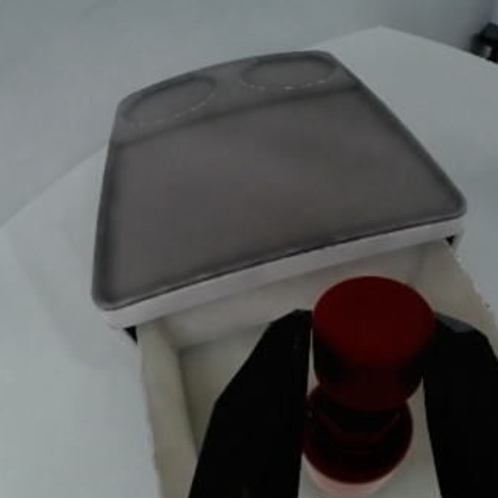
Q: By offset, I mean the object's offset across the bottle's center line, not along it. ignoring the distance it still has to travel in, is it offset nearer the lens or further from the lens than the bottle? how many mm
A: further from the lens, 6 mm
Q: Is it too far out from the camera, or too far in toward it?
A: Too far out from the camera, 6 mm.
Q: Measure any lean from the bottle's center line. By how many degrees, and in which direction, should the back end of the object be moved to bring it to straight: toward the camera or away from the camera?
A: 12°, toward the camera
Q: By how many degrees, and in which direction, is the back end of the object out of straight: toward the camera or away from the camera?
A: 12°, away from the camera
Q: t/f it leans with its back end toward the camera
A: false
